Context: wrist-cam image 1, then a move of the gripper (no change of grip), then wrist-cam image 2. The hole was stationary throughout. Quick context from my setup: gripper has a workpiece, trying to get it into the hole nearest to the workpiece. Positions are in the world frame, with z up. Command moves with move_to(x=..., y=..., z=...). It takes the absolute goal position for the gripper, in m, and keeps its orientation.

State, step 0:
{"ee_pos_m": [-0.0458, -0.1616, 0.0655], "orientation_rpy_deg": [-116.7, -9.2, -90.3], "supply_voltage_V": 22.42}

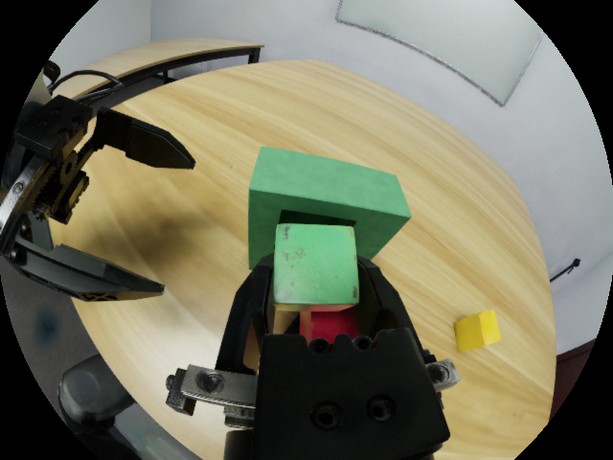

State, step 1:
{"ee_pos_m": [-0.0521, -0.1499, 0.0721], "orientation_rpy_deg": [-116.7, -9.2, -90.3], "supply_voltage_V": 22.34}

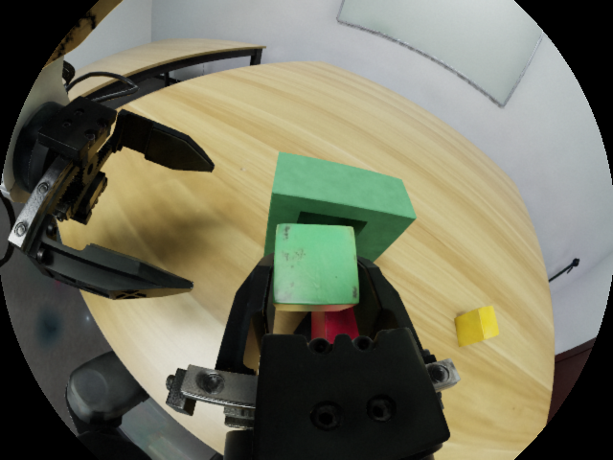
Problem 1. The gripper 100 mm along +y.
move_to(x=-0.0521, y=-0.0499, z=0.0721)
